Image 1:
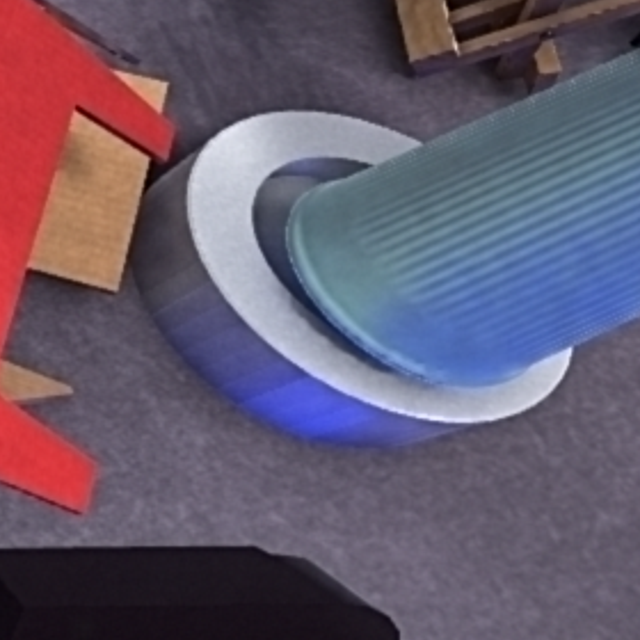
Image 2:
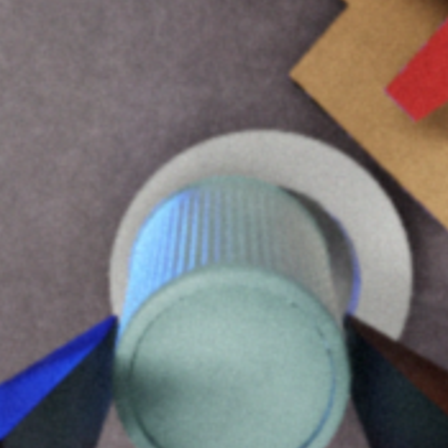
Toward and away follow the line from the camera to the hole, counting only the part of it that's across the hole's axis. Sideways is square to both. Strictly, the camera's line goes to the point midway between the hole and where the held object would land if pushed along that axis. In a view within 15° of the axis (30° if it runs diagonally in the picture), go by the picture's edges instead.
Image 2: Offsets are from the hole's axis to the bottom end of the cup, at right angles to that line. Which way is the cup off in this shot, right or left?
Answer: It's off to the left.

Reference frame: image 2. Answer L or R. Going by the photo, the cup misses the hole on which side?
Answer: L

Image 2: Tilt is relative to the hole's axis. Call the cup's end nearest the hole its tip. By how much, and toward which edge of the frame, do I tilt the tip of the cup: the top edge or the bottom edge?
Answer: 4° toward the bottom edge

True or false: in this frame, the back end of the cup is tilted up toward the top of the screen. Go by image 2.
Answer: False

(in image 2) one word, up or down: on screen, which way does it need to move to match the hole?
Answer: down

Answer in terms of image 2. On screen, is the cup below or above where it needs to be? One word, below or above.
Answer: above

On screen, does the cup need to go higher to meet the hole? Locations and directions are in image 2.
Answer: No
